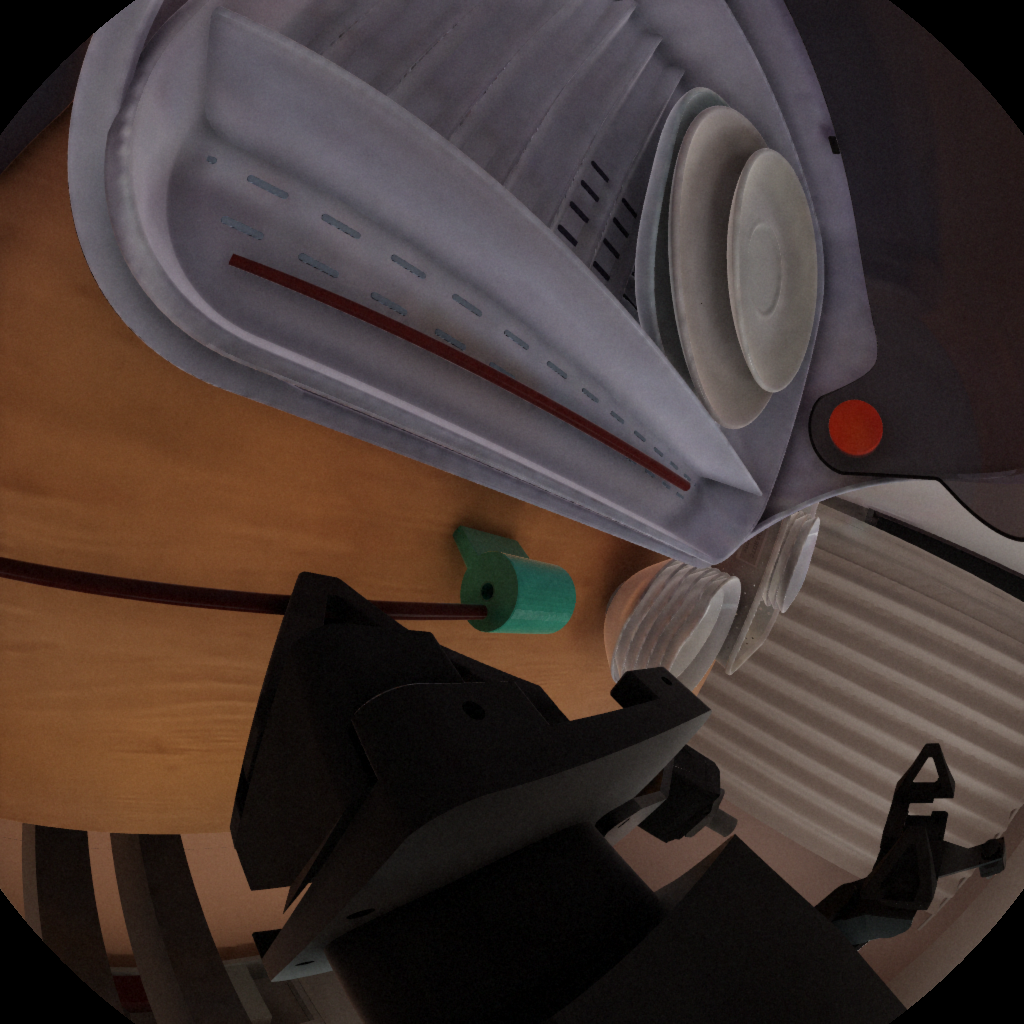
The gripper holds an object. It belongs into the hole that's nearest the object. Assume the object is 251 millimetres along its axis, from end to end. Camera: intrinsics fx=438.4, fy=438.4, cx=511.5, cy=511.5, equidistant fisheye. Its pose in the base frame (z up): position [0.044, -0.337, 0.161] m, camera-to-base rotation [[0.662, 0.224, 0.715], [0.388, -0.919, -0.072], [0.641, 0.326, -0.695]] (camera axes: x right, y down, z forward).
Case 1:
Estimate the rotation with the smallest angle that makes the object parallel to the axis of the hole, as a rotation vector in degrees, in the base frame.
[0, -5, -1]
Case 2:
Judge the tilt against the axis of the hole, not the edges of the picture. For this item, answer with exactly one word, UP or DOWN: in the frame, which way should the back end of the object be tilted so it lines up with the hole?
UP
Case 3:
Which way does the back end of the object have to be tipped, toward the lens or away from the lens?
Away from the lens
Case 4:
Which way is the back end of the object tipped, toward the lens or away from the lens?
Toward the lens
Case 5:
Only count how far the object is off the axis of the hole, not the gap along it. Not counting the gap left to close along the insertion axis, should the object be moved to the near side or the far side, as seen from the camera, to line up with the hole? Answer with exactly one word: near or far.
far
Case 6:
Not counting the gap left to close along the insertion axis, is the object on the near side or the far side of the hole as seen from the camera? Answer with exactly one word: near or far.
near
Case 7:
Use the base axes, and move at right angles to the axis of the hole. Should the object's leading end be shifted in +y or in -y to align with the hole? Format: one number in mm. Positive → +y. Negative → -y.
7
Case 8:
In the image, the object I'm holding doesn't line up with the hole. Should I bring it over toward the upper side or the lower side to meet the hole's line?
upper
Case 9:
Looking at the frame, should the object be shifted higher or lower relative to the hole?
Higher
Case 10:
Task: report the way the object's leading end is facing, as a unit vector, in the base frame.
[1.00, 0.02, -0.09]
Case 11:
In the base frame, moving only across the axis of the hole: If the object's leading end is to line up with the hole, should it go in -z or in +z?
-z
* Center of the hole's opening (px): (487,591)
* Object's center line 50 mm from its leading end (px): (383,610)
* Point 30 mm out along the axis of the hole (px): (432,583)
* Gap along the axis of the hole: 4 mm
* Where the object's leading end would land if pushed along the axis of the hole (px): (488,612)
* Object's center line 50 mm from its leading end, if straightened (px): (378,600)
